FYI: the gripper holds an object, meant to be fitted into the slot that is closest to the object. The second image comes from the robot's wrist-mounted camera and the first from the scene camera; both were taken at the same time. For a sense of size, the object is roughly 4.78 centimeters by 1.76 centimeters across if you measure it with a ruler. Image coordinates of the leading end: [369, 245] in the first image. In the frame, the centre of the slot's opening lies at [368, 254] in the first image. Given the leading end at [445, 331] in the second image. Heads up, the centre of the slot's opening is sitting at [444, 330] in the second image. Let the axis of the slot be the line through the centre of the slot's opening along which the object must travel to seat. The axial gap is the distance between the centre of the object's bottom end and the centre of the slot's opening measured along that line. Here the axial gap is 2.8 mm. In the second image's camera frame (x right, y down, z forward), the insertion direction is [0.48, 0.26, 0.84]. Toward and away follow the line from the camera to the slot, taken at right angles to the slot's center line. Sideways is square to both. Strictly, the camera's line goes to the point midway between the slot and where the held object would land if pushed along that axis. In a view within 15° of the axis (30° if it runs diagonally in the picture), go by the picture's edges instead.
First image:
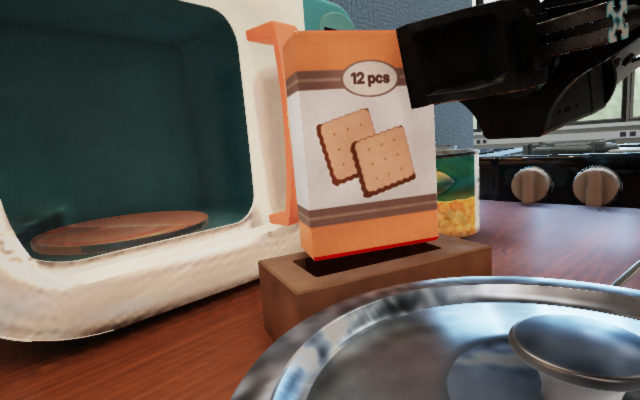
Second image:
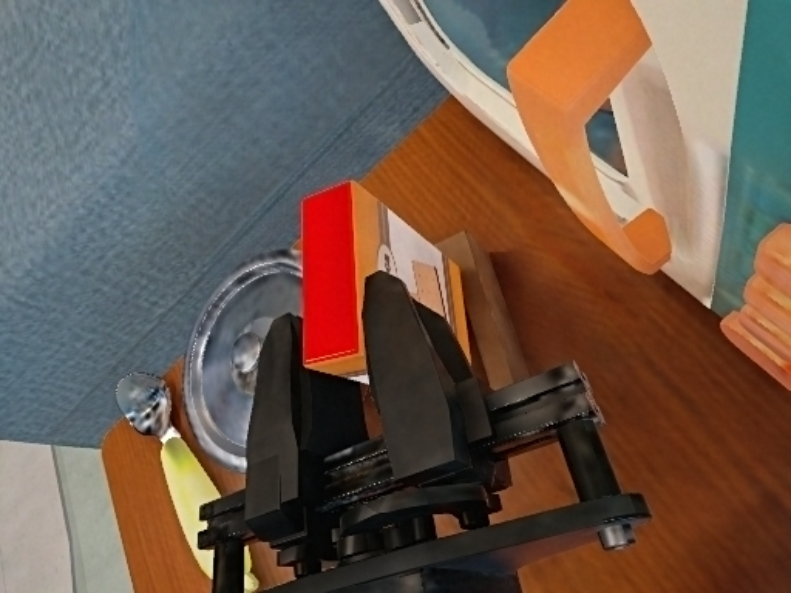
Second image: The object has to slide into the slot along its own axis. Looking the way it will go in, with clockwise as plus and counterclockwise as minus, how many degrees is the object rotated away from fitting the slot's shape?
+9°
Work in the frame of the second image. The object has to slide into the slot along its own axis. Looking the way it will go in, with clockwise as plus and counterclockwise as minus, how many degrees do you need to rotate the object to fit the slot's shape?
-9°
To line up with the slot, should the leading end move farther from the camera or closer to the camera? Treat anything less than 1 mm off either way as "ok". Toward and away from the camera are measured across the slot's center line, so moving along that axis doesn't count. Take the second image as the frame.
farther
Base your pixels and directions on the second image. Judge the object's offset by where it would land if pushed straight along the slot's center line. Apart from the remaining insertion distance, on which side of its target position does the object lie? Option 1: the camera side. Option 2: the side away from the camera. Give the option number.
1
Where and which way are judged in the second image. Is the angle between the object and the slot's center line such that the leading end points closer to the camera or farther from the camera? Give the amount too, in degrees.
closer, 1°
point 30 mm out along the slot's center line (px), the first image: [363, 171]
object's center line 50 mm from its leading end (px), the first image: [360, 105]
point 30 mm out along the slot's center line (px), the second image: [407, 311]
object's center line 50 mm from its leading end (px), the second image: [375, 294]
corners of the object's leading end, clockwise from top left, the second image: [418, 278], [460, 266], [476, 393], [430, 400]
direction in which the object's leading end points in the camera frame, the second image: [0.49, 0.27, 0.83]
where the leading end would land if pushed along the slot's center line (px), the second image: [448, 333]
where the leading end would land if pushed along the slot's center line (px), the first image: [370, 252]
